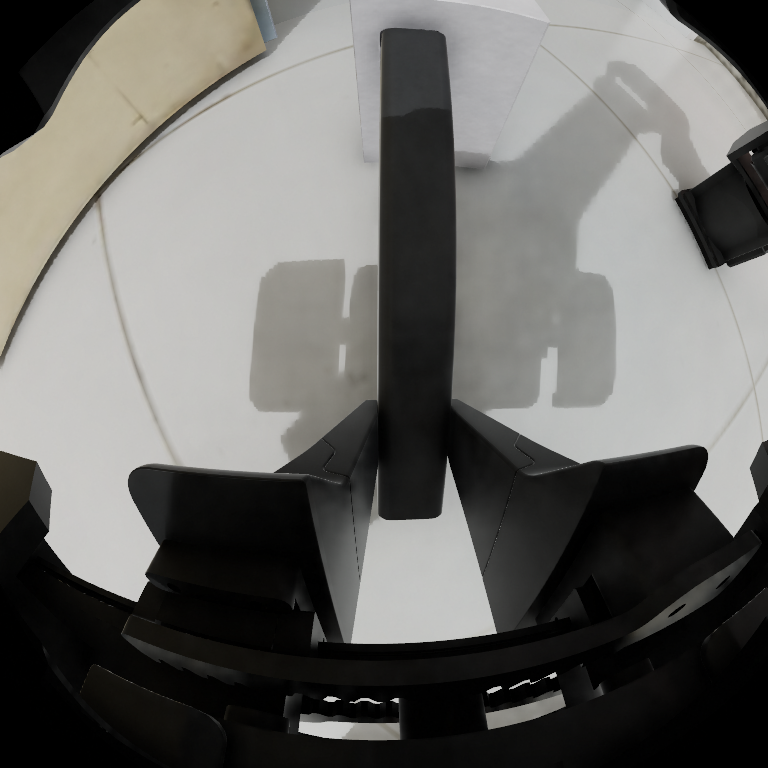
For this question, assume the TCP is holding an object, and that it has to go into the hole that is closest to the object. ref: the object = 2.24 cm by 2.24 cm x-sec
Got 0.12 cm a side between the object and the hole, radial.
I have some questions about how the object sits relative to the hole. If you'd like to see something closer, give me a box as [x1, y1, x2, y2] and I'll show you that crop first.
[260, 0, 570, 310]
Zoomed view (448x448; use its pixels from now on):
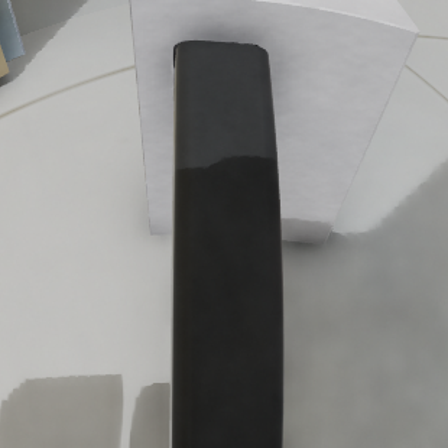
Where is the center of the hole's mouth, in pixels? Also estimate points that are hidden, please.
(217, 76)
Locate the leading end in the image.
(219, 68)
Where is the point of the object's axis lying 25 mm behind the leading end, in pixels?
(221, 135)
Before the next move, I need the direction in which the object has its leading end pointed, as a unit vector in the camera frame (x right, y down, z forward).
[0.01, -0.97, -0.23]
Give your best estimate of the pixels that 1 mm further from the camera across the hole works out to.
2.7
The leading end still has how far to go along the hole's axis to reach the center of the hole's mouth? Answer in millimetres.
4.6 mm
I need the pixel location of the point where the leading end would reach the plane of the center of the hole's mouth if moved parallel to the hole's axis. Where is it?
(218, 60)
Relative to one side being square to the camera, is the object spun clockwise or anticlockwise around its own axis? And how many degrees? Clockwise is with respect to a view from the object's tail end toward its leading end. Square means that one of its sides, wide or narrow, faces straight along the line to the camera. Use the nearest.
clockwise, 7°
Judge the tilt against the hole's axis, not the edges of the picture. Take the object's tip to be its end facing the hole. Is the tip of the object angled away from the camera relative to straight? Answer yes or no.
no
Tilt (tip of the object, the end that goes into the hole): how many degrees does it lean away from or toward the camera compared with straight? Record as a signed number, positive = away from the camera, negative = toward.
-15°
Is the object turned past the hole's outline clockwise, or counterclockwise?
clockwise
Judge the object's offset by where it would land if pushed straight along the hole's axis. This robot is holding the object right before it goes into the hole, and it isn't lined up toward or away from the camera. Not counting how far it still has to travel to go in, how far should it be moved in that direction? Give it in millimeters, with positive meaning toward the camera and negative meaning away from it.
-5.6 mm
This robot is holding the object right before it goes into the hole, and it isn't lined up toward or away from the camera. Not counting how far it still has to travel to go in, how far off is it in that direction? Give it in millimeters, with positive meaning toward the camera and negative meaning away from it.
+5.6 mm
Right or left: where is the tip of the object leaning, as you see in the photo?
right
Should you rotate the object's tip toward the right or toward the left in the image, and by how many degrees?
Toward the left, 2°
